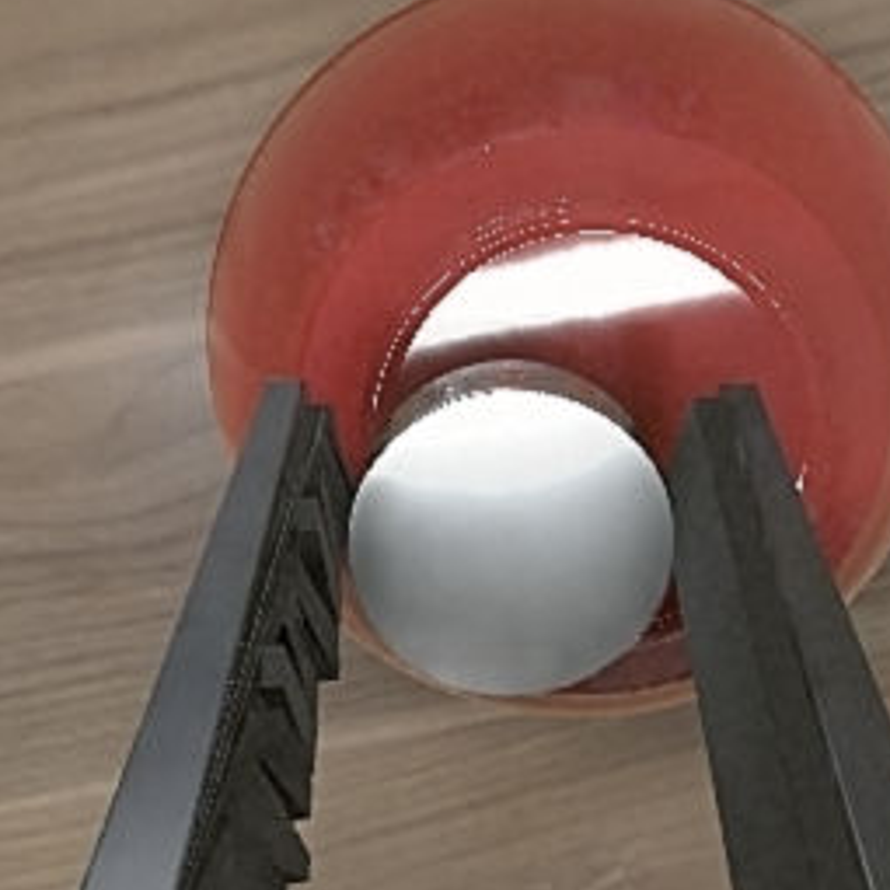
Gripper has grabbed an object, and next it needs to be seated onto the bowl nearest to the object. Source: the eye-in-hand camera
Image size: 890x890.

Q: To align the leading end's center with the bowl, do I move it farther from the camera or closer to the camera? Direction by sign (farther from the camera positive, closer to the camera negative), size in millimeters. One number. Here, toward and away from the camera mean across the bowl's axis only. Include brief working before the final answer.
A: Leading end at (510, 505), bowl at (592, 439)
Gap along the axis ≈ 11.4 mm
Pushed straight on, it lands at (512, 473)
Its miss has a component of 28.6 px farther from the camera
Scale that way ≈ 6.62 px/mm
Offset = 28.6 / 6.62 = 4.3 mm
=> -4.3
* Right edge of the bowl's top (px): (804, 423)
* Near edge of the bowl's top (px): (578, 226)
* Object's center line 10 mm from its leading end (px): (512, 539)
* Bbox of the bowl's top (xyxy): [384, 225, 802, 627]
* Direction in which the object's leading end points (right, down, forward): [-0.05, -0.20, 0.98]
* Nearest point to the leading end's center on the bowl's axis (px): (600, 466)
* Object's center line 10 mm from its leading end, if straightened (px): (507, 539)
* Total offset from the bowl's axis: 12.7 mm
